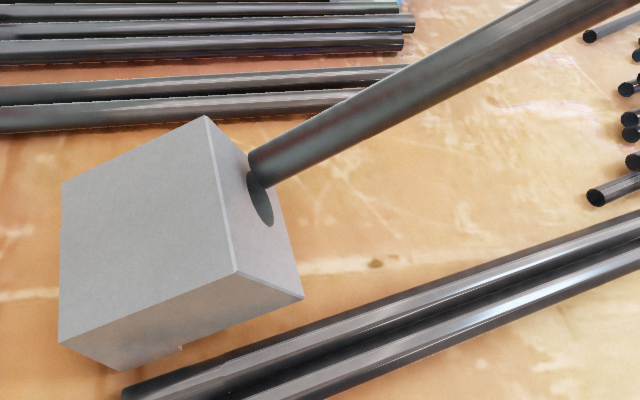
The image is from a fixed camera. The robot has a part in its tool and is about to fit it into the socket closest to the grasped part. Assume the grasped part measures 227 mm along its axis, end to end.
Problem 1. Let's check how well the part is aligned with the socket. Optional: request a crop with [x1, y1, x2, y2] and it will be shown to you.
[150, 70, 370, 290]
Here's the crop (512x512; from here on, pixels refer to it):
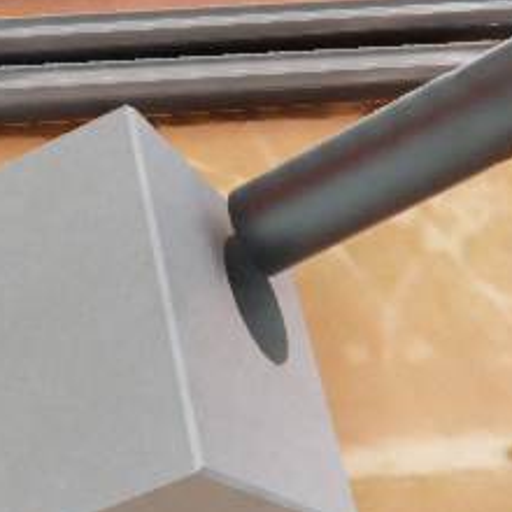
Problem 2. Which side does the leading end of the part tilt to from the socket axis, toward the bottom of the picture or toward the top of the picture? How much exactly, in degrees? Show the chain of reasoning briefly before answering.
Leading end at [254, 232]
20 mm back along its center line: [408, 152]
If it were straight, that would be at [415, 161]
The difference has a component of 10.6 px toward the top of the picture
At about 9.24 px/mm, that's 10.6 / 9.24 = 1.1 mm
Its rear end leans asin(1.1 / 20) = 3° that way, so its leading end points toward the bottom of the picture
Final answer: Down, 3°
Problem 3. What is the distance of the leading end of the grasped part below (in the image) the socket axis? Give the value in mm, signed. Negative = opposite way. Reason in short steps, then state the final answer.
Leading end at [254, 232], socket at [257, 299]
Gap along the axis ≈ 4.4 mm
Pushed straight in, it lands at [220, 247]
Its miss has a component of 62.2 px toward the top of the picture
Scale that way ≈ 8.53 px/mm
Offset = 62.2 / 8.53 = 7.3 mm
Final answer: -7.3
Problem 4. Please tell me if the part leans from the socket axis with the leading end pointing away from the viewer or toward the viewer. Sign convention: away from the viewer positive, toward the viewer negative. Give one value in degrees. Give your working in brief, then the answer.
If it were straight, the part would be seen about 75° from end-on
It's seen about 69° from end-on
Its rear end leans 75 - 69 = 6° toward the viewer, so its leading end points away from the viewer
Final answer: 6
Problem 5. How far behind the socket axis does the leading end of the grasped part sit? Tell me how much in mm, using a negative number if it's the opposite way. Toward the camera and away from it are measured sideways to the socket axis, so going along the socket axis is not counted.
-4.9
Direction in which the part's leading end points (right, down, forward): [-0.87, 0.41, 0.26]
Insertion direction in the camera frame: [-0.91, 0.38, 0.15]
